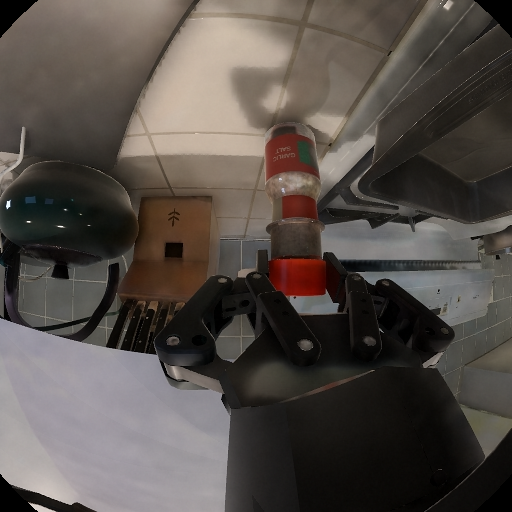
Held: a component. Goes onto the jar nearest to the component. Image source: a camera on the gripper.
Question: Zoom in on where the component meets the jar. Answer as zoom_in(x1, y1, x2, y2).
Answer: zoom_in(230, 210, 350, 330)
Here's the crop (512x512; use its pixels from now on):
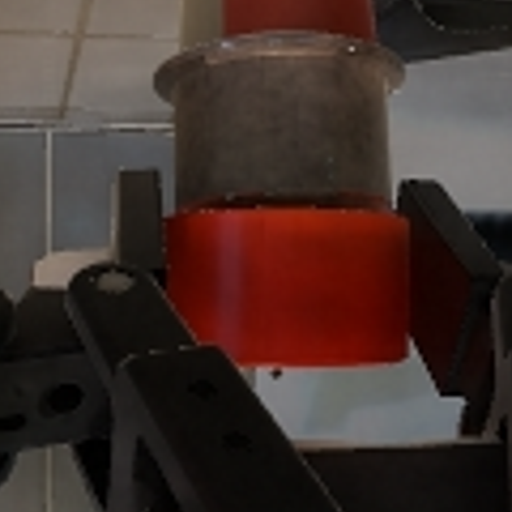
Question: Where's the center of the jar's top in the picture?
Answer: (284, 211)
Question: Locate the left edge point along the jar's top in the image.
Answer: (174, 215)
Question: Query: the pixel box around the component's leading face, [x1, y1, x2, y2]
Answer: [156, 207, 408, 231]
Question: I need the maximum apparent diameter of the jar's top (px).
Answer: 219 px
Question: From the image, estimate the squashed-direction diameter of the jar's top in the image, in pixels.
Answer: 37 px
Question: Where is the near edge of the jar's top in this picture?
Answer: (284, 190)
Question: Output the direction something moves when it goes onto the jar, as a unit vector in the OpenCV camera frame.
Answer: [0.00, -0.98, 0.19]
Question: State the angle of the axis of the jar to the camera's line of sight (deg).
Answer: 80°
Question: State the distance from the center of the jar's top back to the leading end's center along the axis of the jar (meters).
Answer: 0.0019 m
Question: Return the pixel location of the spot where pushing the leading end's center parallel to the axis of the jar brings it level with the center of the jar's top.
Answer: (282, 210)
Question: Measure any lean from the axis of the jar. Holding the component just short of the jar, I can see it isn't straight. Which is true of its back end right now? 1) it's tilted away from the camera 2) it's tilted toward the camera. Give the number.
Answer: 1
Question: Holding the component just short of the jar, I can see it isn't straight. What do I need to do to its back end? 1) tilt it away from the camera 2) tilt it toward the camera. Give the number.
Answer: 2
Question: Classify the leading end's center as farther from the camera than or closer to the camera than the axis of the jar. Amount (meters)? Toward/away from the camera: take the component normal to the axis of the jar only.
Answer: Can't tell exactly from this view: probably between 0.0070 m closer and 0.0110 m farther. A closer look or another angle would help.
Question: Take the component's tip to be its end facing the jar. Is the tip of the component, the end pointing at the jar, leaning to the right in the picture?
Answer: Yes
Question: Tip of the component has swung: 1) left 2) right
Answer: 2
